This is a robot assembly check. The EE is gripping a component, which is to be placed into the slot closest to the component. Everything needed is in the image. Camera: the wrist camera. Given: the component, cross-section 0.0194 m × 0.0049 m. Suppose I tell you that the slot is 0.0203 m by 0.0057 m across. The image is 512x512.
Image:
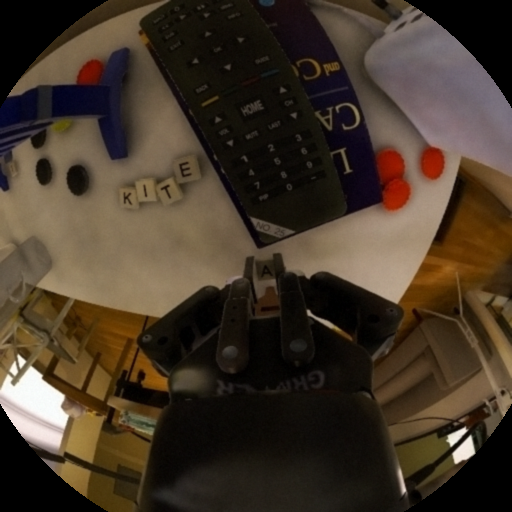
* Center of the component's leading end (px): (267, 279)
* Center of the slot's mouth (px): (271, 308)
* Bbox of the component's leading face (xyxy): [256, 276, 278, 281]
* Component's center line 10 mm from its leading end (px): (265, 269)
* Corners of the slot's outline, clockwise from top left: (260, 307), (281, 305), (282, 309), (260, 311)
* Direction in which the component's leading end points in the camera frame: [0.15, 0.88, 0.45]
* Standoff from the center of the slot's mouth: 34 mm
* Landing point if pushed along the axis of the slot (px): (270, 305)

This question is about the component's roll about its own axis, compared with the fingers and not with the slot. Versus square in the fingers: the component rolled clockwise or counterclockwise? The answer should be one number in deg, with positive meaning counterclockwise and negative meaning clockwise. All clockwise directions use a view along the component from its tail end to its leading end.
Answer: 0

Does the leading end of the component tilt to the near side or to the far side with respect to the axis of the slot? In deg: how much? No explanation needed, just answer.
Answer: 7 deg to the near side

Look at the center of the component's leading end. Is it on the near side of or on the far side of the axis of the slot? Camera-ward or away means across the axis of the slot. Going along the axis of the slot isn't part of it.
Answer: Far side
